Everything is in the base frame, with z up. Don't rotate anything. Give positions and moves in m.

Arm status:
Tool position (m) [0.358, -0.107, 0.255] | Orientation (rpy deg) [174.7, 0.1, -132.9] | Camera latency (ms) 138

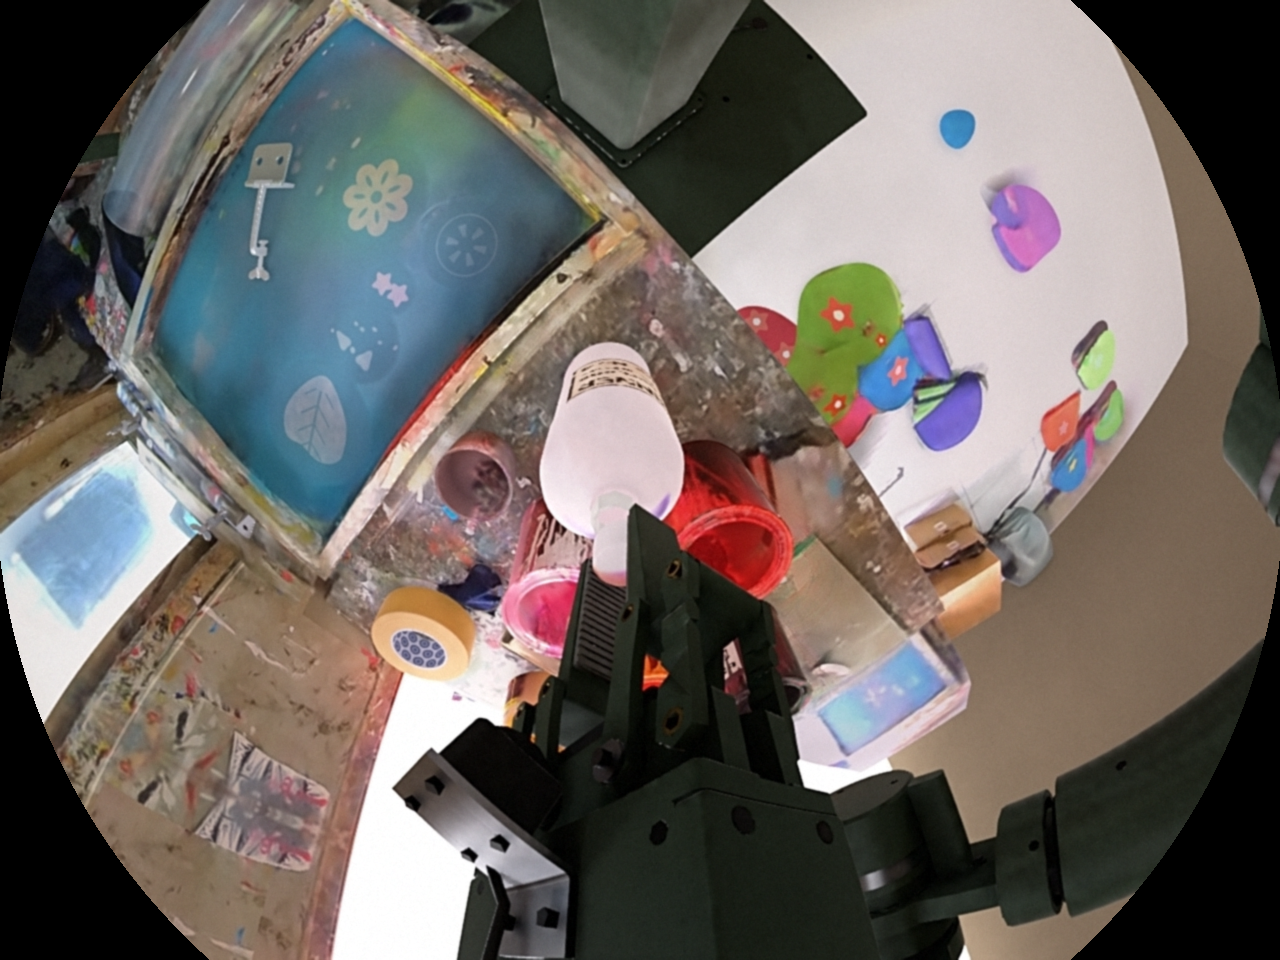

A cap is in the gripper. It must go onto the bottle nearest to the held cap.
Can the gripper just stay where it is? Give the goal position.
[0.358, -0.107, 0.255]
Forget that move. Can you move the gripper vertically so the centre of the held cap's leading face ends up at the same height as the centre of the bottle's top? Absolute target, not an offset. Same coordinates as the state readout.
[0.358, -0.107, 0.249]
